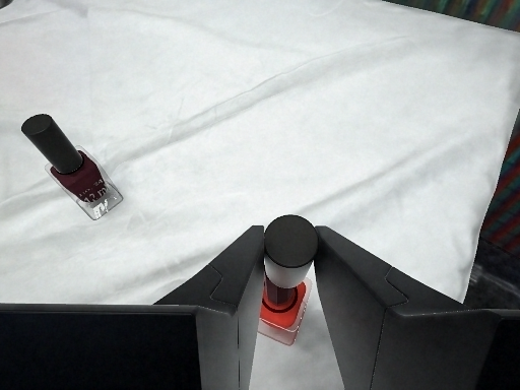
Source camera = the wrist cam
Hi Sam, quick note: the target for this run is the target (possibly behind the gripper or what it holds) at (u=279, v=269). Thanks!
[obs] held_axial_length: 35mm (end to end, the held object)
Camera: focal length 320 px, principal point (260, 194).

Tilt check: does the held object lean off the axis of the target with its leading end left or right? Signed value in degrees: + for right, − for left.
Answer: -1
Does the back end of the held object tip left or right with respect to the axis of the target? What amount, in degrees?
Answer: 1 degree right
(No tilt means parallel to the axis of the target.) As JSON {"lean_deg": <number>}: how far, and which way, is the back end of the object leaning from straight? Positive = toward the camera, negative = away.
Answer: {"lean_deg": 8}
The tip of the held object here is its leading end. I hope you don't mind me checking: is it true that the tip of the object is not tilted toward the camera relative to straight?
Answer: Yes
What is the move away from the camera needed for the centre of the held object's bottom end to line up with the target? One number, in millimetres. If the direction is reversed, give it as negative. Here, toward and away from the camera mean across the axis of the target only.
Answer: -0.7
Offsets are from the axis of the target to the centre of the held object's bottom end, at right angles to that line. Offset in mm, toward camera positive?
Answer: -0.7 mm
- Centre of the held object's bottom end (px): (286, 266)
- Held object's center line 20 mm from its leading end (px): (288, 253)
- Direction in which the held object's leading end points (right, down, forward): [0.03, 0.43, 0.90]
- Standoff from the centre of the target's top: 1.4 mm
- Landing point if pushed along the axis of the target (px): (286, 267)
